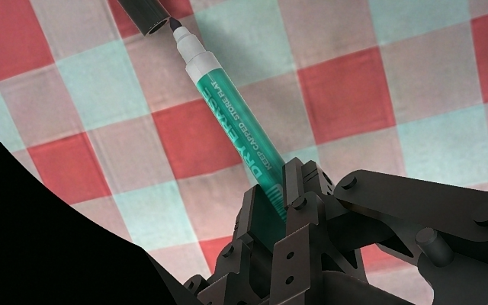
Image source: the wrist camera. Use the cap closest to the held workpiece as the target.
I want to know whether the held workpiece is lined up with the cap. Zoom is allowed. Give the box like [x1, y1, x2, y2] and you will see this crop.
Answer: [130, 0, 230, 100]
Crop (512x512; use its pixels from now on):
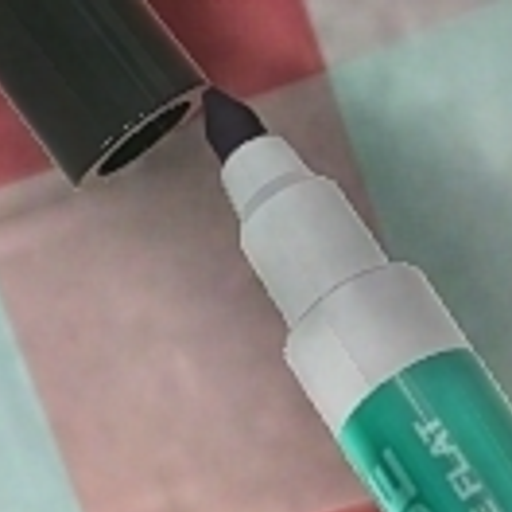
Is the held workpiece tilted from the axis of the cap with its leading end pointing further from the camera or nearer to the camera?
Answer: further
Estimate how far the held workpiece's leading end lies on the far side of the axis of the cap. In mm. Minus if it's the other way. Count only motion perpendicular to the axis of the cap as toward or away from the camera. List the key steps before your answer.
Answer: Leading end at [207, 91], cap at [144, 138]
Gap along the axis ≈ 0.9 mm
Pushed straight in, it lands at [201, 83]
Its miss has a component of 7.7 px nearer to the camera
Scale that way ≈ 1.91 px/mm
Offset = 7.7 / 1.91 = 4.0 mm
So: -4.0
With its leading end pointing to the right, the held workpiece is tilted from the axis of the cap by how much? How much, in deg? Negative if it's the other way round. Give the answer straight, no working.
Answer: 4
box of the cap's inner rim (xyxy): [98, 102, 189, 175]
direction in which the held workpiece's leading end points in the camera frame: [-0.53, -0.83, 0.18]
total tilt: 21°
